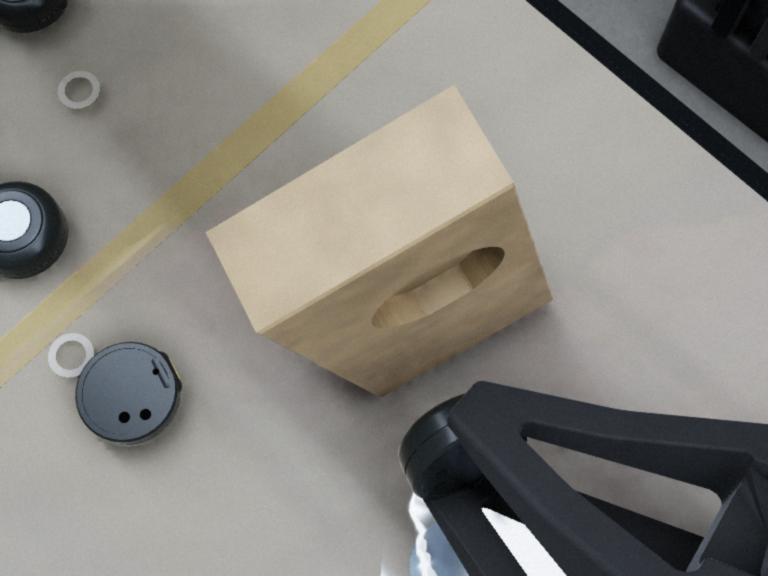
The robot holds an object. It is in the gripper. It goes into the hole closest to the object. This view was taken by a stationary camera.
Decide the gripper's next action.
Tilt the object's tail end 16 degrees away from the camera, pivoting on its leading end. Move the object 1.3 cm right and 1.2 cm towards the camera. Then slide it straight in.
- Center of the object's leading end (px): (447, 420)
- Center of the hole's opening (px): (438, 289)
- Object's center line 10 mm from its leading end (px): (467, 454)
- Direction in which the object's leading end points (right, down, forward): [-0.42, -0.73, 0.53]
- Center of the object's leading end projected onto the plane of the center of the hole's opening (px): (396, 326)
